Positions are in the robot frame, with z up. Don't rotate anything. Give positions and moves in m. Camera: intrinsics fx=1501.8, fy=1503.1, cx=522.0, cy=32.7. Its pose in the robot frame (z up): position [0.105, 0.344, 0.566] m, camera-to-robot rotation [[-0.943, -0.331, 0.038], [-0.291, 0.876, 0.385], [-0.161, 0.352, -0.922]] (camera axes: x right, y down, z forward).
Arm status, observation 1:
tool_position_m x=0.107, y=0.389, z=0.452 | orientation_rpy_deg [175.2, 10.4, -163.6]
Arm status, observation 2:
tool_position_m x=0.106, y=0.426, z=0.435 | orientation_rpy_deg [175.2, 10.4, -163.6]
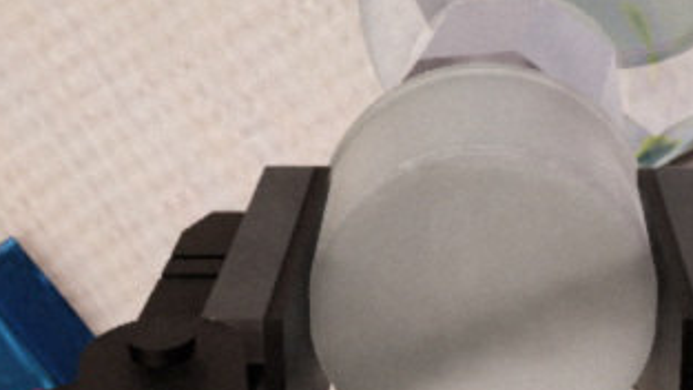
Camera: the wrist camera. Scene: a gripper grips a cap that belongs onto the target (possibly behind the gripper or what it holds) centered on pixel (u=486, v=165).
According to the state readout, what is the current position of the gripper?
x=0.106, y=0.426, z=0.435
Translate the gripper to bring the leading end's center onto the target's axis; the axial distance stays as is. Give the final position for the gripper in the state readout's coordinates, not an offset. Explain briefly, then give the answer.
Now at x=0.106, y=0.426, z=0.435
Move by x=0.002, y=-0.003, z=0.000
x: 0.106 + 0.002 = 0.108
y: 0.426 - 0.003 = 0.423
z: 0.435 + 0.000 = 0.435
=> x=0.108, y=0.423, z=0.435
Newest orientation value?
[175.2, 10.4, -163.6]
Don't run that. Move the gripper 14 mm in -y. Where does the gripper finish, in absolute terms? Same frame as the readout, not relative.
x=0.106, y=0.412, z=0.435
